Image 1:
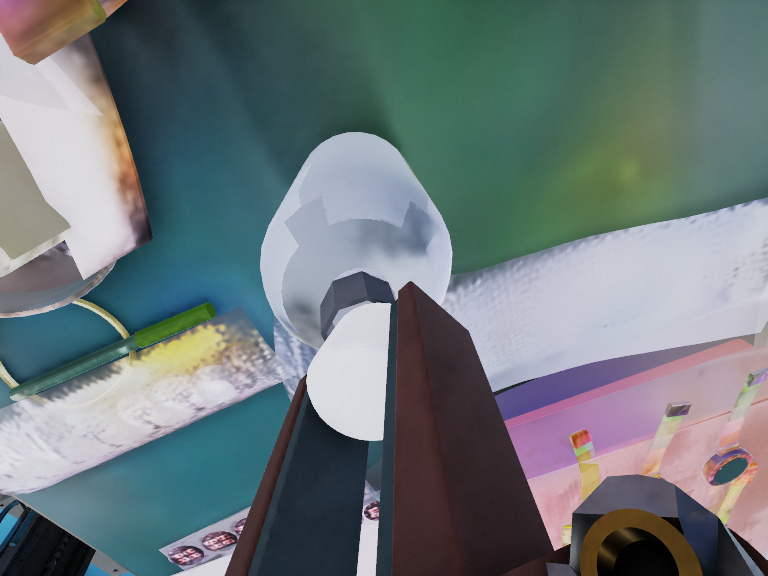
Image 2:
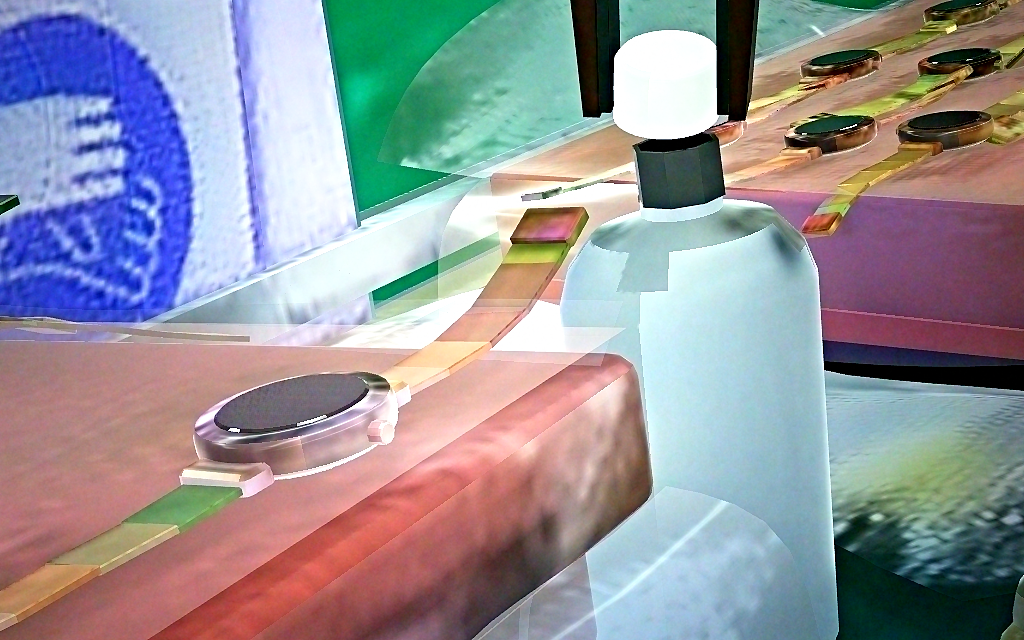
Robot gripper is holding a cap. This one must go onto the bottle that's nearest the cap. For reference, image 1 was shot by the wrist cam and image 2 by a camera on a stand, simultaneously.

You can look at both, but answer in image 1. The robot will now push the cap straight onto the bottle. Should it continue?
Not yet. Swing the cap's back end 16 degrees to the right and 7 degrees further from the camera, pivoting on its leading end. Shift the cap 4 mm to the left and 2 mm nearer to the camera. Then slide it straight on.

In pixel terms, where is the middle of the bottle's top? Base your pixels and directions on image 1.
[364, 332]

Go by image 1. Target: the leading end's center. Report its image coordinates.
[383, 350]

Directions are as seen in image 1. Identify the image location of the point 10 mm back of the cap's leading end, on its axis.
[377, 373]

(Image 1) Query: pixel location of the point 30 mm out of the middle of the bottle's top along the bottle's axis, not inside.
[380, 414]

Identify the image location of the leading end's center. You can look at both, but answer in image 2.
[666, 113]

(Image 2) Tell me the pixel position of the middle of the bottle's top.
[674, 142]

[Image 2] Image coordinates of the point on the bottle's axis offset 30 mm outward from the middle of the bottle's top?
[659, 29]

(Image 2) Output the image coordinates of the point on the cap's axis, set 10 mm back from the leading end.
[665, 79]

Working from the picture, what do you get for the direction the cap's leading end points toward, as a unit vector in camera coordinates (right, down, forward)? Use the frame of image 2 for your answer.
[0.06, 0.83, 0.55]

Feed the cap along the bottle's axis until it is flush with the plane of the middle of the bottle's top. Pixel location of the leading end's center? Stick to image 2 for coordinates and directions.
[669, 139]

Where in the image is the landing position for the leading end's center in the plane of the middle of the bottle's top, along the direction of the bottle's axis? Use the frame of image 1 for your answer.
[379, 335]

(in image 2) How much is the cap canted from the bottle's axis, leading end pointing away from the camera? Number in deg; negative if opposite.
17

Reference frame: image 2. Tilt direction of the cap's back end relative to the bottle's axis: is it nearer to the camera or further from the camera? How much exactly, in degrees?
17 degrees nearer
